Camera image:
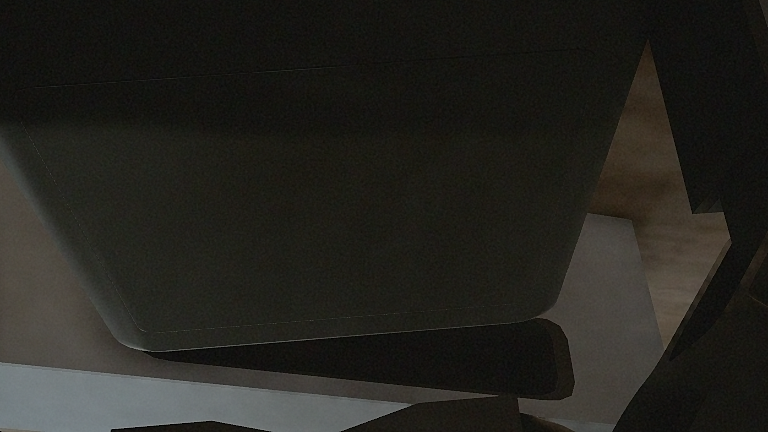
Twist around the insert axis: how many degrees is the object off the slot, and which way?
5°, counterclockwise
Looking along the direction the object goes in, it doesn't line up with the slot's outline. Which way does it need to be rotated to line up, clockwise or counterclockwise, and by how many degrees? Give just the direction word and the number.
clockwise 5
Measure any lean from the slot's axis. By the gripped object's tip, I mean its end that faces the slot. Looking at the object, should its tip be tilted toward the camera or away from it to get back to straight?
toward
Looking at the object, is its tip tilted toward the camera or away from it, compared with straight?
away
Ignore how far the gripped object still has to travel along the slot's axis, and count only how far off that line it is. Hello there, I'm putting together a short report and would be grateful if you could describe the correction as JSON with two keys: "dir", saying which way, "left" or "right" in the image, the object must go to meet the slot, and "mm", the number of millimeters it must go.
{"dir": "right", "mm": 7.6}
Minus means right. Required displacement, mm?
-7.6 mm
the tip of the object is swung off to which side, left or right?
right
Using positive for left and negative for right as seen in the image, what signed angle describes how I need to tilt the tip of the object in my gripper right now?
11°
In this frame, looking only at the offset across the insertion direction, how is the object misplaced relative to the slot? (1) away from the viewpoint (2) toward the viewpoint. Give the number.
2
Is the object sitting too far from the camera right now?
No
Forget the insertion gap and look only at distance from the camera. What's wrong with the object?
Too close to the camera.
